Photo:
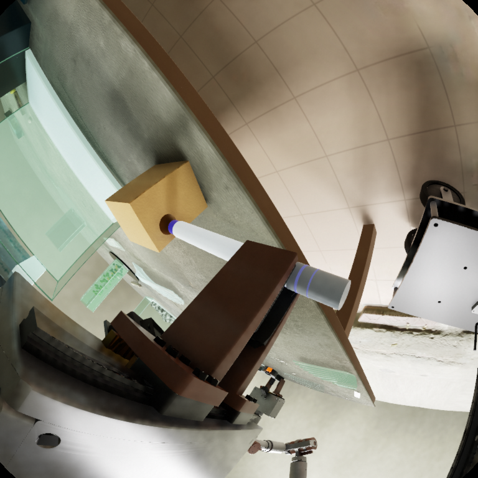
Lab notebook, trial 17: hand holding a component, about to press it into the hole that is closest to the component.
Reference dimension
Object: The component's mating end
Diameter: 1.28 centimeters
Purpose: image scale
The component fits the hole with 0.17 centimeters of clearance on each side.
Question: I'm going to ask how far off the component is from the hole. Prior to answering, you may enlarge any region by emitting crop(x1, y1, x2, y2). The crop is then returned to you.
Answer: crop(140, 170, 240, 270)
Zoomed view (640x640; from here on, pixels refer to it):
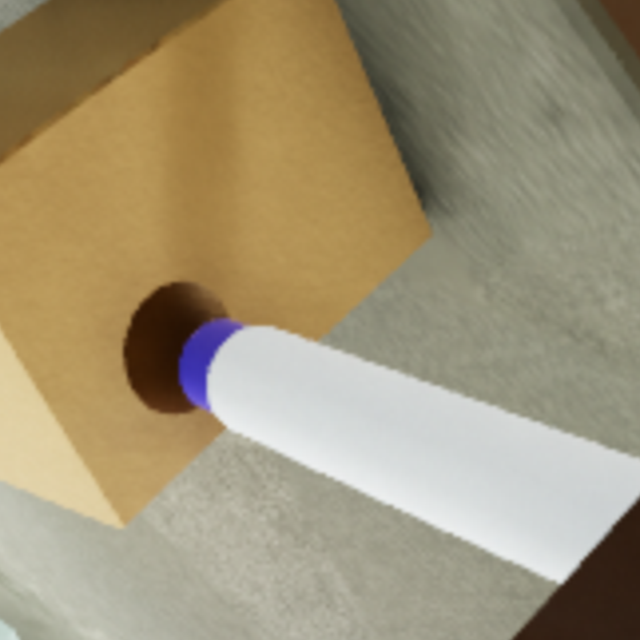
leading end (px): [217, 363]
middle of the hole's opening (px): [179, 348]
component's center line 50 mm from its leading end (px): [491, 477]
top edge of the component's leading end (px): [229, 318]
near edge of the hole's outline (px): [125, 335]
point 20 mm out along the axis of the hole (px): [282, 370]
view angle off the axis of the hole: 36°
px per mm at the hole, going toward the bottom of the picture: 8.3
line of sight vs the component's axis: 34°
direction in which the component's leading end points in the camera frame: [-0.73, -0.25, 0.63]
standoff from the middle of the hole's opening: 4 mm
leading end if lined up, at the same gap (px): [196, 351]
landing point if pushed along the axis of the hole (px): [200, 359]
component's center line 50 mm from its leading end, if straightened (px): [527, 433]

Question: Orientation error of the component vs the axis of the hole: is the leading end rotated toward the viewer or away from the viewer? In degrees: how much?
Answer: away, 4°

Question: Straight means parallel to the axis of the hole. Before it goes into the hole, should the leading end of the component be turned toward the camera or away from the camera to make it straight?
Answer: toward

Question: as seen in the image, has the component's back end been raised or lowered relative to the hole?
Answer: it's been lowered.

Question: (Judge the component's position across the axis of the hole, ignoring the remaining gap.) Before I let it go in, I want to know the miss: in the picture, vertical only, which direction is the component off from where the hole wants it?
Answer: Down

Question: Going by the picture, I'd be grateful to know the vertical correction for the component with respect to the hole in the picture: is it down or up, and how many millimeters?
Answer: Up, 1 mm

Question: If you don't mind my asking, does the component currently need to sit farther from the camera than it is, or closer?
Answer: closer

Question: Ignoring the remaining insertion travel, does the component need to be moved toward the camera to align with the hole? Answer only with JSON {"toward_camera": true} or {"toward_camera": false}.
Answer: {"toward_camera": true}
